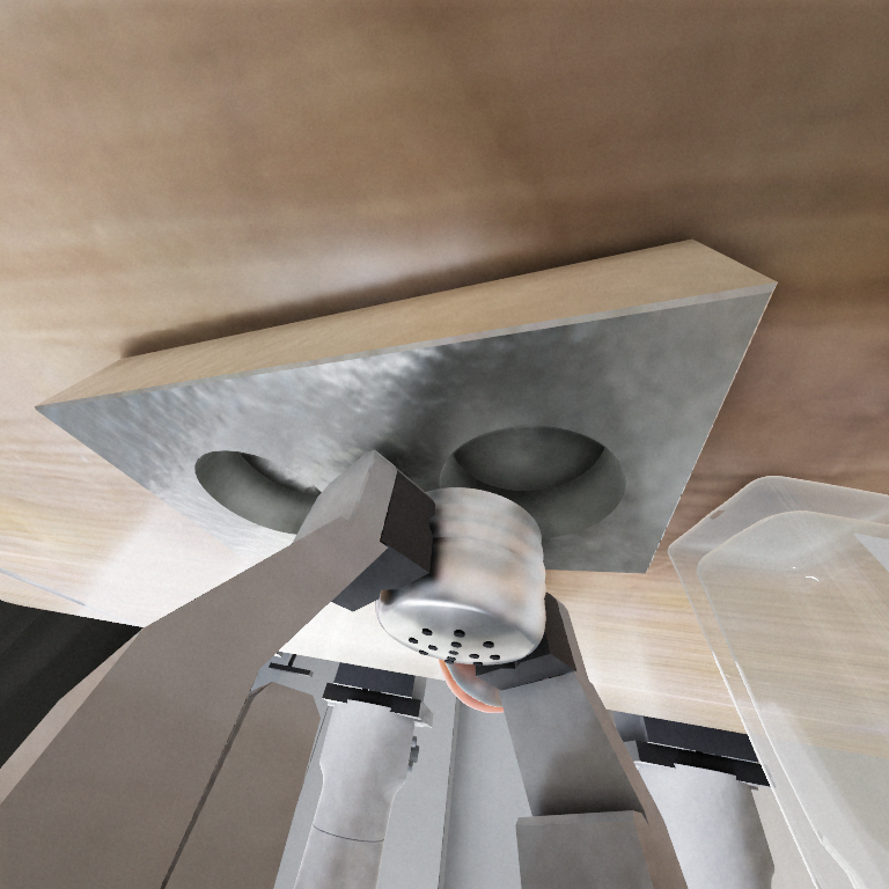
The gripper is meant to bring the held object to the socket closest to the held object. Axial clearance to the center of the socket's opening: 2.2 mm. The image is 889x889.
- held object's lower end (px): x=465, y=537
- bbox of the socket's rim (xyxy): [439, 426, 625, 538]
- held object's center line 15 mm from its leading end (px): x=458, y=606
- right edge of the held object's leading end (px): x=540, y=544
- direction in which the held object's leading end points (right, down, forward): [0.14, -0.63, 0.77]
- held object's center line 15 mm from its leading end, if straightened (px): x=457, y=609
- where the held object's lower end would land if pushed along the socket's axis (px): x=466, y=529

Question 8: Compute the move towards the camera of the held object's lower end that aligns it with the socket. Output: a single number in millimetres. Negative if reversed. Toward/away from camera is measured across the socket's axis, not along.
14.8

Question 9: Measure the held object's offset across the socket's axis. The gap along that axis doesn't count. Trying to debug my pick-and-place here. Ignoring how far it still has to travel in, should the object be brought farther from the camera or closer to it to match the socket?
Closer

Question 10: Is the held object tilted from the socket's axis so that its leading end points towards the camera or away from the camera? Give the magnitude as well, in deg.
5° away

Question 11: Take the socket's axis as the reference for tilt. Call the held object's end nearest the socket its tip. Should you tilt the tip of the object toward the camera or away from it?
toward

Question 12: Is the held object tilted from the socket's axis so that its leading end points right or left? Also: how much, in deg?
1° left
